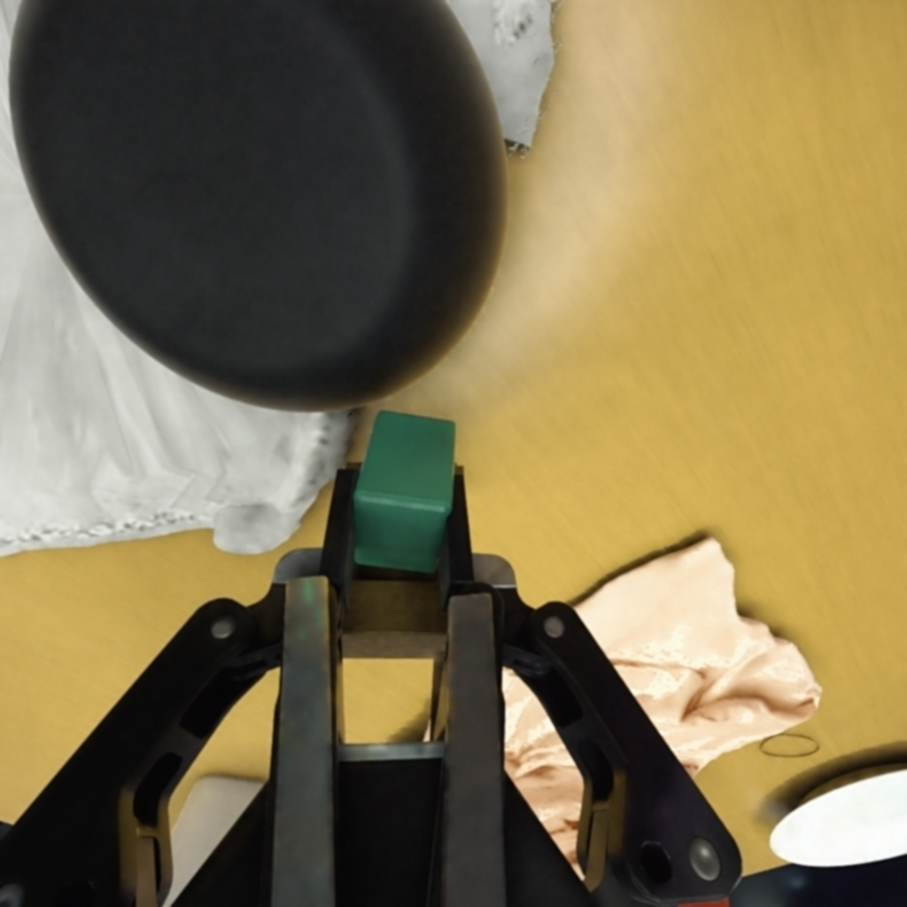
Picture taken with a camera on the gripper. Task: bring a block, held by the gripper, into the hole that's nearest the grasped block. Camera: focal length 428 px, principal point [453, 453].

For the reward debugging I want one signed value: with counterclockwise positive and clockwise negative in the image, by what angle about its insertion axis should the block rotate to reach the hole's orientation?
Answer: 3.9°

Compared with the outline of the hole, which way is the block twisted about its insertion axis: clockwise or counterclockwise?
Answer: It's twisted clockwise.

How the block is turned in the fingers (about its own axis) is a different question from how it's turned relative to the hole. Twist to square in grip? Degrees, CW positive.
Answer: -5.8°

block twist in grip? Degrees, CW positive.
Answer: +5.8°

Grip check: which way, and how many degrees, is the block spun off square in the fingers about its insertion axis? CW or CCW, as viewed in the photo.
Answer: CW 5.8°

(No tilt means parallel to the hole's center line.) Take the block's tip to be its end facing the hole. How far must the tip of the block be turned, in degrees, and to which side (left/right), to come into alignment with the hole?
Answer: 5.6 degrees, right

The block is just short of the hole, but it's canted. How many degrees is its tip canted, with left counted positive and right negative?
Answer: +5.6°

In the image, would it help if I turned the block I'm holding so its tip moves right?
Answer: Yes

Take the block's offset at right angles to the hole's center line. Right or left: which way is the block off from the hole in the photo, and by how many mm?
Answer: Right, 1.8 mm

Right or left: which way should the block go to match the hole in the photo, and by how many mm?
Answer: Left, 1.8 mm

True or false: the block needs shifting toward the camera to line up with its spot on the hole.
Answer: False

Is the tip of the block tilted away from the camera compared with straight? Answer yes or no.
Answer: no
